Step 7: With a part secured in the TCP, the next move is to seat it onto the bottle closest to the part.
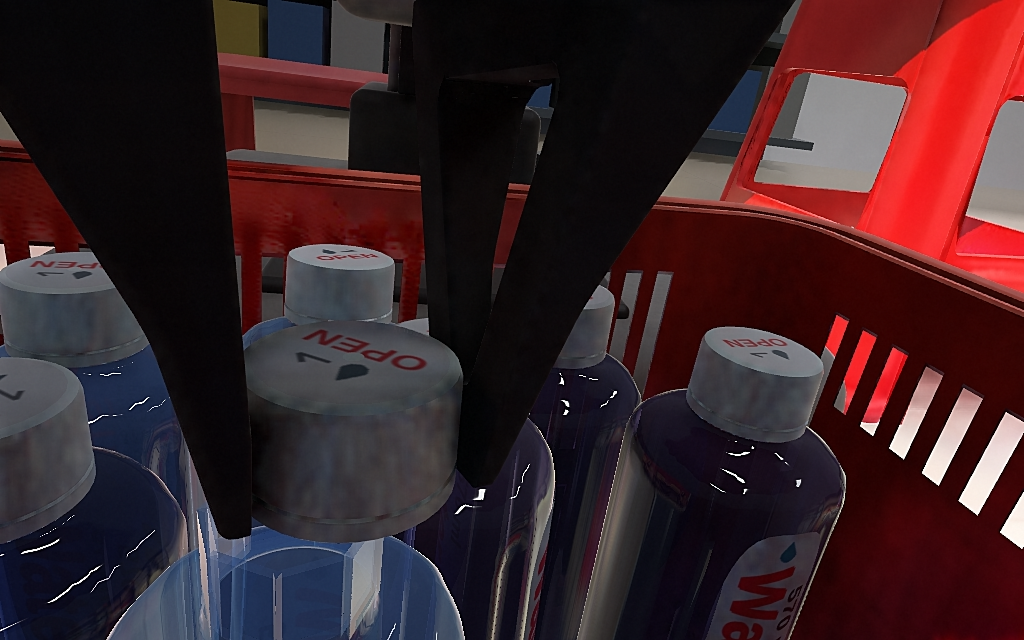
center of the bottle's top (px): (293, 510)
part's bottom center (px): (349, 473)
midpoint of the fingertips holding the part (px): (359, 491)
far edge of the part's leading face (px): (347, 419)
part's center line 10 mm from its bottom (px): (351, 416)
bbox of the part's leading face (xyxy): [236, 419, 454, 545]
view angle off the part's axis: 55°
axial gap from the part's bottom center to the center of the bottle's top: 0.47 cm
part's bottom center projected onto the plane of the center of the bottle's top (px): (348, 498)
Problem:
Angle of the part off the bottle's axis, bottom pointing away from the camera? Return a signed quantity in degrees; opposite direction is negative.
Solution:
-1
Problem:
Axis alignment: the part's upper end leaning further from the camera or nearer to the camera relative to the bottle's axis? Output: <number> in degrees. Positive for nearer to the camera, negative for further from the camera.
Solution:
-1
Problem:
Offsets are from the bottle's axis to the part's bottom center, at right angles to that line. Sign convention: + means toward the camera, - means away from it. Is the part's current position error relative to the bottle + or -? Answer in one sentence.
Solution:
The error is -.
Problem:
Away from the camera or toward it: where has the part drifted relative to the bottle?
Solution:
Away from it
